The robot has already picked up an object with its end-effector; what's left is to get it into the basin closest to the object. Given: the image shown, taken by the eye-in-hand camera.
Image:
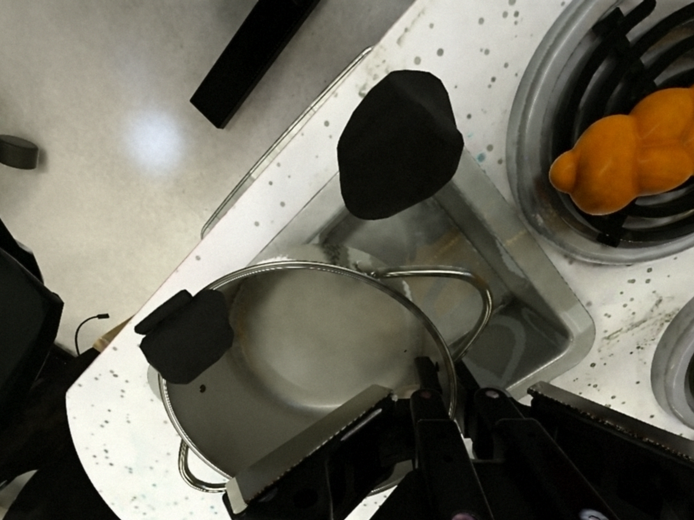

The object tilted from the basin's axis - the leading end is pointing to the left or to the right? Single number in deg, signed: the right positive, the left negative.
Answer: -1

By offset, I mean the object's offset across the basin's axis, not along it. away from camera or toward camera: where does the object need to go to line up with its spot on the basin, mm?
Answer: away from camera, 21.3 mm

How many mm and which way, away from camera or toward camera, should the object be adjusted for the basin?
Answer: 21.3 mm away from the camera.

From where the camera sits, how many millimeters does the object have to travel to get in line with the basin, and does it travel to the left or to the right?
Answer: 23.4 mm, to the right
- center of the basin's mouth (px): (360, 365)
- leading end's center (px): (328, 333)
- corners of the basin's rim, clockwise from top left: (159, 384), (417, 133), (581, 344), (327, 501)
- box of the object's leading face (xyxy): [243, 251, 412, 400]
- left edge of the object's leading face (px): (243, 319)
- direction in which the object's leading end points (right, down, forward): [0.01, -0.38, 0.92]
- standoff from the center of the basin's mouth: 2.9 mm
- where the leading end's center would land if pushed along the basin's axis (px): (329, 331)
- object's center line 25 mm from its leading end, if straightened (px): (321, 357)
